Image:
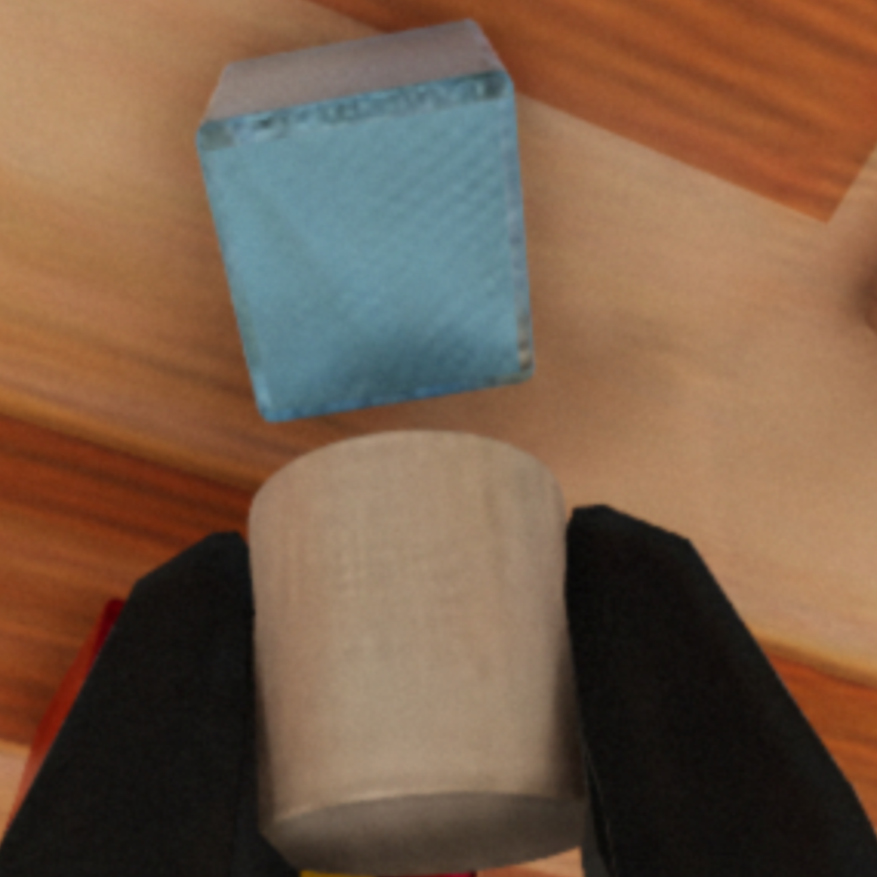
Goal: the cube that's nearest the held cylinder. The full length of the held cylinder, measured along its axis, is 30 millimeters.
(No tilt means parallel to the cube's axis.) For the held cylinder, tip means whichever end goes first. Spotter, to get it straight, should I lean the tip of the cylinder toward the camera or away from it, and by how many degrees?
Away from the camera, 27°

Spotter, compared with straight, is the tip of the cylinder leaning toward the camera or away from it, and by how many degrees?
Toward the camera, 27°

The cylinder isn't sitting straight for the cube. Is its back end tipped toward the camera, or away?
Away

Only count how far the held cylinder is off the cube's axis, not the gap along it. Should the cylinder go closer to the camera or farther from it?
Closer

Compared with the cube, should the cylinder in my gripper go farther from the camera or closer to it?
It should go closer to the camera.
